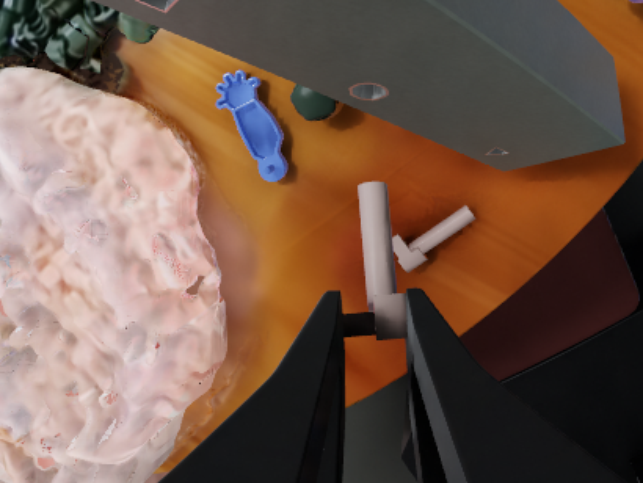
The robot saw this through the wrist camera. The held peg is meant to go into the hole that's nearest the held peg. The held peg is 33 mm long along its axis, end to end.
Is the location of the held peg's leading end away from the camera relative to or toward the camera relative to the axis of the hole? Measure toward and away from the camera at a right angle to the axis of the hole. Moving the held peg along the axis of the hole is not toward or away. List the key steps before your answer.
Leading end at [372, 185], hole at [368, 91]
Gap along the axis ≈ 23.1 mm
Pushed straight in, it lands at [377, 87]
Its miss has a component of 4.5 px toward the camera
Scale that way ≈ 1.88 px/mm
Offset = 4.5 / 1.88 = 2.4 mm
Answer: toward
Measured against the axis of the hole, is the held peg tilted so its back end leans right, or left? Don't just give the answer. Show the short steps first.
Leading end at [372, 185]
30 mm back along its center line: [384, 327]
If it were straight, that would be at [365, 327]
The difference has a component of 19.0 px right
At about 4.93 px/mm, that's 19.0 / 4.93 = 3.9 mm
Its back end leans asin(3.9 / 30) = 7° that way, so its leading end points left
Answer: right
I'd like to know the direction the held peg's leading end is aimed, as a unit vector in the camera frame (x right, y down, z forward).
[-0.08, -0.95, 0.32]
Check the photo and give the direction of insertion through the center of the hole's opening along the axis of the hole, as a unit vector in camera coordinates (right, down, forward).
[0.05, -0.94, 0.33]
